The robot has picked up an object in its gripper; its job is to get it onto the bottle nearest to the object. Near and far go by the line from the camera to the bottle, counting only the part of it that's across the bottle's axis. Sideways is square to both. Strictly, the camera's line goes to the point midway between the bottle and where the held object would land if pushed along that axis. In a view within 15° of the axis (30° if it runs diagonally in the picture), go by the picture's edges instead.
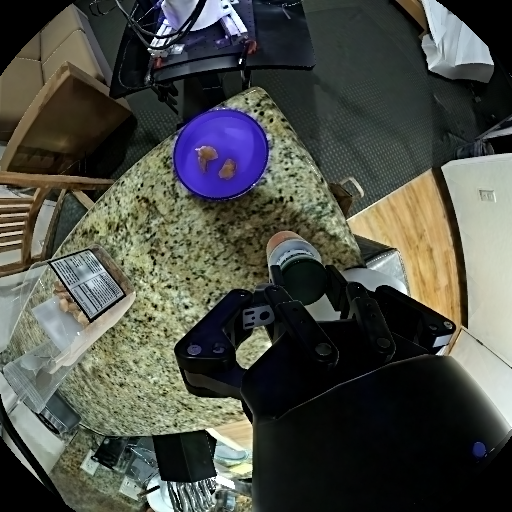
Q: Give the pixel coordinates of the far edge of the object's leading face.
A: (311, 295)
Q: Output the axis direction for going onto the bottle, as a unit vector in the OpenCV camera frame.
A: [0.02, -0.23, 0.97]
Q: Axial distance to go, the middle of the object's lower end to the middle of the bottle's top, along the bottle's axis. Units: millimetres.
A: 6.0 mm
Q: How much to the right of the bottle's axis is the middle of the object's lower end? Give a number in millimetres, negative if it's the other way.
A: -0.1
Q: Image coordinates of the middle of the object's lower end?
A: (300, 277)
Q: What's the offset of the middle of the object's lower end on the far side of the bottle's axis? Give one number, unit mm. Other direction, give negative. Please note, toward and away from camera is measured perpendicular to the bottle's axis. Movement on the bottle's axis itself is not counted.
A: -0.3
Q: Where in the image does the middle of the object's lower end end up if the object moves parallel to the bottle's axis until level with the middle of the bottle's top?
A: (299, 274)
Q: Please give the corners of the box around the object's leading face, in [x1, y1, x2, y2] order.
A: [276, 253, 324, 298]
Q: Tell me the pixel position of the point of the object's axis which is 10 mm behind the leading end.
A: (303, 282)
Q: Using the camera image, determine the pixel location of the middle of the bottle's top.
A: (299, 274)
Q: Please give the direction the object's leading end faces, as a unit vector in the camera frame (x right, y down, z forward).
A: [0.01, -0.30, 0.95]
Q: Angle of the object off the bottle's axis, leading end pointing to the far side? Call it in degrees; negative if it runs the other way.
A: -4.3
